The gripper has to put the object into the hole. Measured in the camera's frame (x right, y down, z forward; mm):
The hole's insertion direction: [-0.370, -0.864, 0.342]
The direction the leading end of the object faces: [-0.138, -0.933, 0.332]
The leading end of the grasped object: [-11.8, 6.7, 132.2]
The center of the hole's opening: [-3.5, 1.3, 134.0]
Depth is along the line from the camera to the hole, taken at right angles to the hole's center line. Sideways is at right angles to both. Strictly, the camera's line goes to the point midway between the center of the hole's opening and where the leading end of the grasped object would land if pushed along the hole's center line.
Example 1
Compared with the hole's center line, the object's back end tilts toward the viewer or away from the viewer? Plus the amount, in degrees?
1° away
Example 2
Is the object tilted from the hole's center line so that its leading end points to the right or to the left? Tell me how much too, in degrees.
14° right
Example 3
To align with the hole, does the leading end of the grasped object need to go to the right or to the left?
Right
